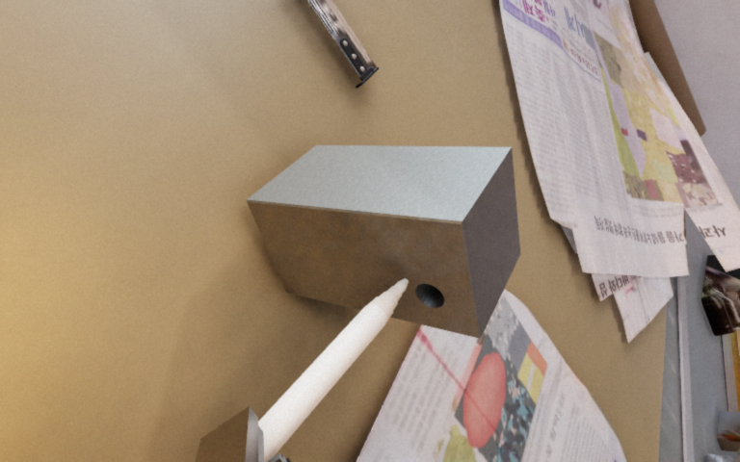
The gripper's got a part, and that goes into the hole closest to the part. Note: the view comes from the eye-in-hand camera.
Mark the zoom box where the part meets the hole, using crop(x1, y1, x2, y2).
crop(310, 200, 480, 370)
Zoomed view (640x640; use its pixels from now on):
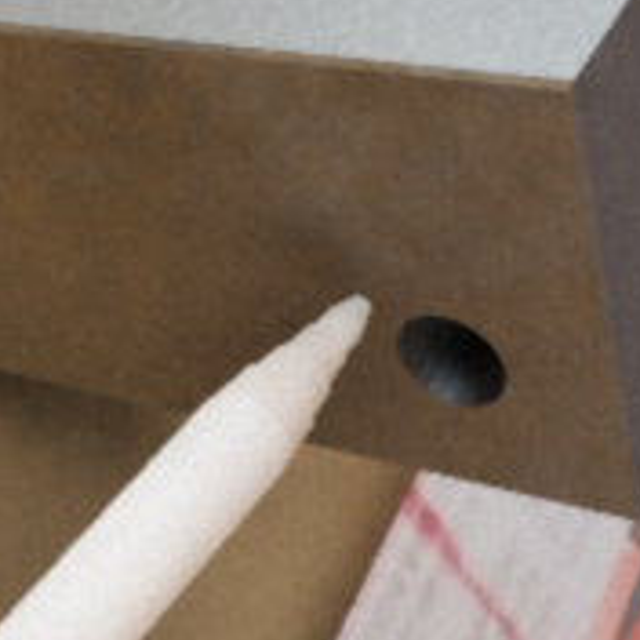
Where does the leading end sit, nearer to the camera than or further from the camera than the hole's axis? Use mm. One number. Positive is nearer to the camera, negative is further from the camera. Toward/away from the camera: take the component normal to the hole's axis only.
+3
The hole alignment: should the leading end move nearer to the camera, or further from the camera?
Further
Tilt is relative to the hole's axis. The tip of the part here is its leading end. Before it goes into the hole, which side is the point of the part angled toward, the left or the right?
It's angled toward the right.
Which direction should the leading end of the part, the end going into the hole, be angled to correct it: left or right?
left
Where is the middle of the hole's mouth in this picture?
[450, 361]
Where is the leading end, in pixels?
[363, 301]
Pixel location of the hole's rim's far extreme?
[429, 391]
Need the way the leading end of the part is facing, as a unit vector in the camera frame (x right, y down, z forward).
[0.57, -0.52, 0.63]
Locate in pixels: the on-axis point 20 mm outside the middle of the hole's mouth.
[345, 530]
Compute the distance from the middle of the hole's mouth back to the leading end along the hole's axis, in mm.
2 mm
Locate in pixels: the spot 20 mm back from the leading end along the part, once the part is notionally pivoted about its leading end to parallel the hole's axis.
[248, 466]
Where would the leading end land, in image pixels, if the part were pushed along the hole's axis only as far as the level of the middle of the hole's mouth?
[374, 285]
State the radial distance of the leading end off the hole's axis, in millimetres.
9 mm
